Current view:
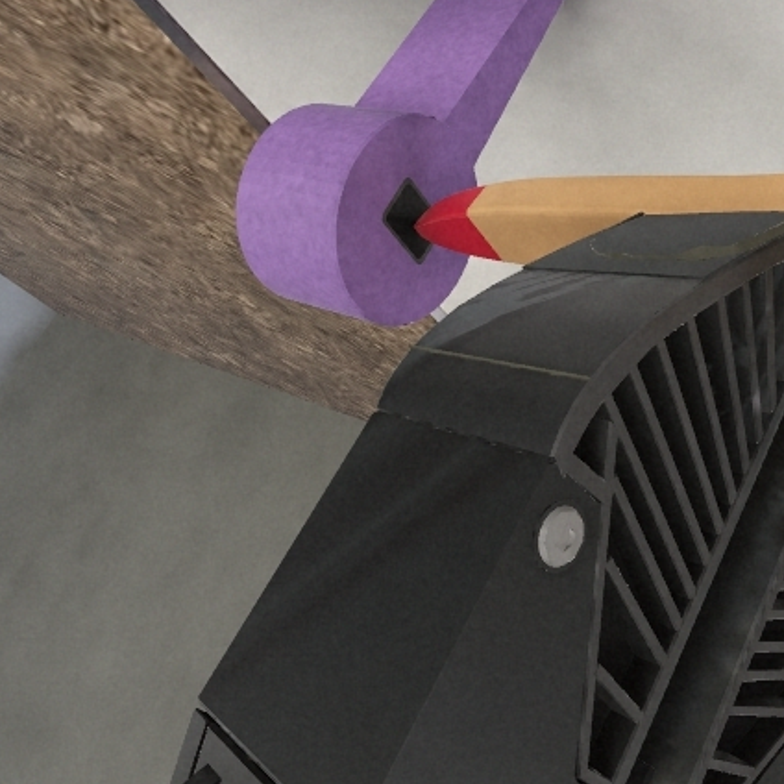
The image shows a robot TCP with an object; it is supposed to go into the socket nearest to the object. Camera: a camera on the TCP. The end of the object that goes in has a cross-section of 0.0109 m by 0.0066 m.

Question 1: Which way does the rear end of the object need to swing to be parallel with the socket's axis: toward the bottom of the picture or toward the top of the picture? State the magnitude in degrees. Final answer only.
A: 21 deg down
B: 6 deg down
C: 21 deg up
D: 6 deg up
B
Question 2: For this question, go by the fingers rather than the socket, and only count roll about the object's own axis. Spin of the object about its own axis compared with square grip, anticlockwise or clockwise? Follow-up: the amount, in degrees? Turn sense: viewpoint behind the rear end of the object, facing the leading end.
7 deg clockwise
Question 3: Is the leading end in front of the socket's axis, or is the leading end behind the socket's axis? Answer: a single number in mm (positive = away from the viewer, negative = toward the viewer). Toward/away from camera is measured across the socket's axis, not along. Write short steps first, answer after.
Leading end at [424, 224], socket at [413, 221]
Gap along the axis ≈ 2.5 mm
Pushed straight in, it lands at [413, 222]
Its miss has a component of 0.2 px toward the viewer
Scale that way ≈ 3.8 px/mm
Offset = 0.2 / 3.8 = 0.1 mm
Answer: -0.1
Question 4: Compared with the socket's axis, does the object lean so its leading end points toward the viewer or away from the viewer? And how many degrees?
16 deg away
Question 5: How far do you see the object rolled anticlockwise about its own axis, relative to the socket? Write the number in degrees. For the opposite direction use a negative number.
-7
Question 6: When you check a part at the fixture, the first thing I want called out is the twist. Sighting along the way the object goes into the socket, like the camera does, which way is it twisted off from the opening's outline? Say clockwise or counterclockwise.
clockwise
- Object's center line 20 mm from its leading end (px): [498, 223]
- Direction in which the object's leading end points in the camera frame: [-0.66, -0.02, 0.75]
